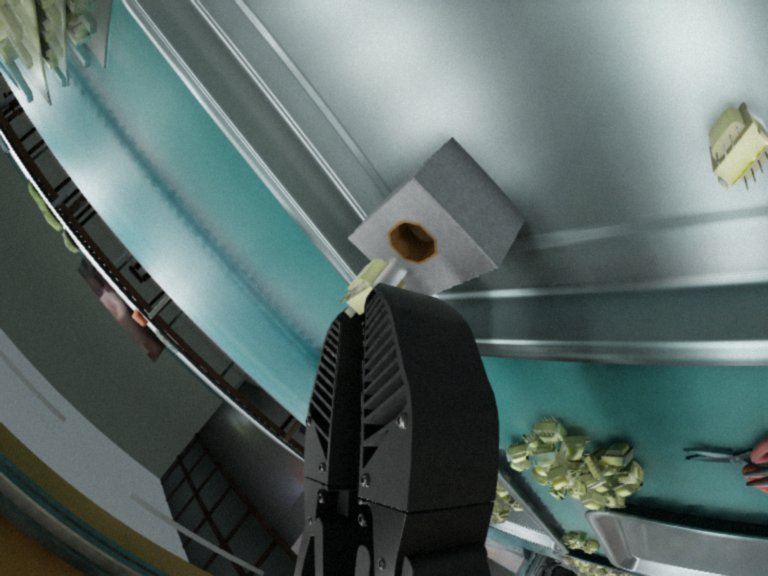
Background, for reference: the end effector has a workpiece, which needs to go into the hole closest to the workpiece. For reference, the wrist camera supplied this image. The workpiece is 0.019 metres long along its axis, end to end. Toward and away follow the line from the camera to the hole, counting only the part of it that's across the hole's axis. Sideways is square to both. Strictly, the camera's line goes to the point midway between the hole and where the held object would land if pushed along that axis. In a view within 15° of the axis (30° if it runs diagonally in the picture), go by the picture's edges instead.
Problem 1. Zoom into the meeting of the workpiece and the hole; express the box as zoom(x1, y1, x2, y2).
zoom(320, 170, 480, 330)
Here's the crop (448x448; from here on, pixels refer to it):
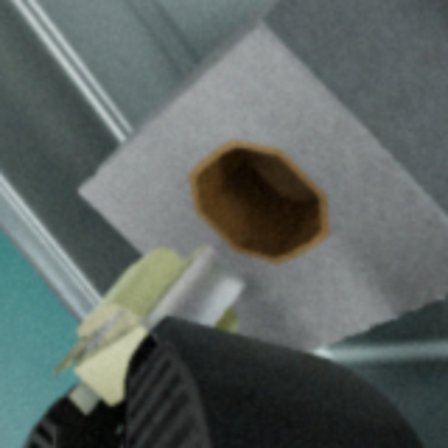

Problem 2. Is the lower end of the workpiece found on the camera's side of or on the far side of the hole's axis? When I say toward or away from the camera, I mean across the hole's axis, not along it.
far side

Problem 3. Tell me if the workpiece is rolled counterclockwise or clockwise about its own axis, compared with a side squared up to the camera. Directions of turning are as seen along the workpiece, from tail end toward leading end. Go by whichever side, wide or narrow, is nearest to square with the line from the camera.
clockwise

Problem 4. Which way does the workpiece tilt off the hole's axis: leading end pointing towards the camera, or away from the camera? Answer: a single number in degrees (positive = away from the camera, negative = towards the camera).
5.1

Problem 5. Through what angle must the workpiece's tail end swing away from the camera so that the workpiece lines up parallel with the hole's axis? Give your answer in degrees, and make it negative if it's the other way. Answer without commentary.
5.1
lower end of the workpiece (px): [189, 287]
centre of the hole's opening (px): [257, 204]
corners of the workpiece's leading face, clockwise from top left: [135, 291], [208, 240], [249, 282], [173, 328]
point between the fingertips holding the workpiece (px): [198, 366]
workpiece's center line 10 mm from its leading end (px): [145, 342]
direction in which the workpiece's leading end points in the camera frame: [0.51, -0.66, 0.55]
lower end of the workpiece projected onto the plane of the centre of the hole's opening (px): [252, 209]
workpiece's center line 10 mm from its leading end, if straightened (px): [142, 345]
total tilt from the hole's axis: 5.1°
